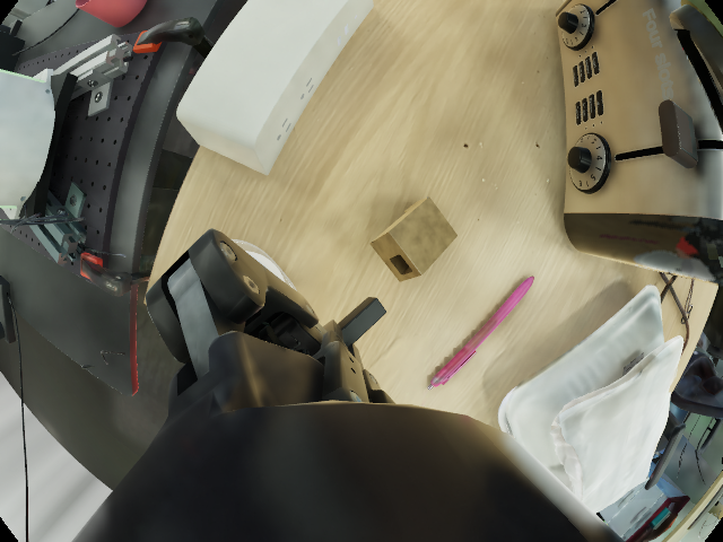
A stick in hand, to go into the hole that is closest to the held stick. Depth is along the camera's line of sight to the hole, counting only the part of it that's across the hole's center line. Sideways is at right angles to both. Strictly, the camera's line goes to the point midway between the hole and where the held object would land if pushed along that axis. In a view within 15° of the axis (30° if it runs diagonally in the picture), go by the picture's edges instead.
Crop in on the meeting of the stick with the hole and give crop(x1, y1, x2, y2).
crop(320, 230, 450, 360)
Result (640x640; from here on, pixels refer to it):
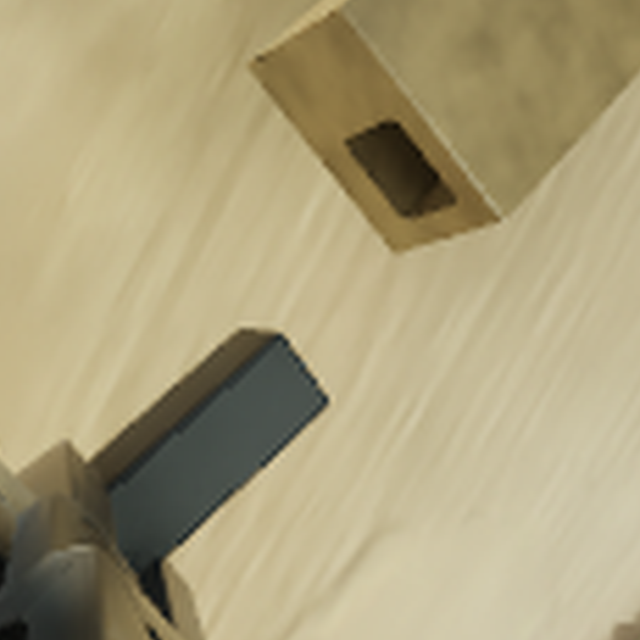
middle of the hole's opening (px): (399, 171)
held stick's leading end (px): (287, 362)
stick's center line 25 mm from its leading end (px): (130, 505)
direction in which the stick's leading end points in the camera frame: [0.71, -0.60, 0.35]
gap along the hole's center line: 29.6 mm
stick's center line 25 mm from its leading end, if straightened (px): (141, 509)
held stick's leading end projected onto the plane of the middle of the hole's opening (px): (438, 208)
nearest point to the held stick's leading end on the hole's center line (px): (246, 322)

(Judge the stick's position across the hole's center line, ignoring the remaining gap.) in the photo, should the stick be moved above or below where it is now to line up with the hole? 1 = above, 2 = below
1

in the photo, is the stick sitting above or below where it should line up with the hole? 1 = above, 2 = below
2

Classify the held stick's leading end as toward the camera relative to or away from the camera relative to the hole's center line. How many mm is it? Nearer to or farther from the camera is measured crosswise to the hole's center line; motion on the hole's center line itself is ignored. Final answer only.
toward, 0.2 mm

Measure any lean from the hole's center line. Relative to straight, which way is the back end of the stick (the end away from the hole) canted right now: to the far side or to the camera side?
Far side

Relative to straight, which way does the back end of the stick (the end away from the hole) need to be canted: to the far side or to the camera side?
Camera side

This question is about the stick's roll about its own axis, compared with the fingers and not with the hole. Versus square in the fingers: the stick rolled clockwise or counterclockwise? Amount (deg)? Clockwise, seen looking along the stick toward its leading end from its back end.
clockwise, 7 deg
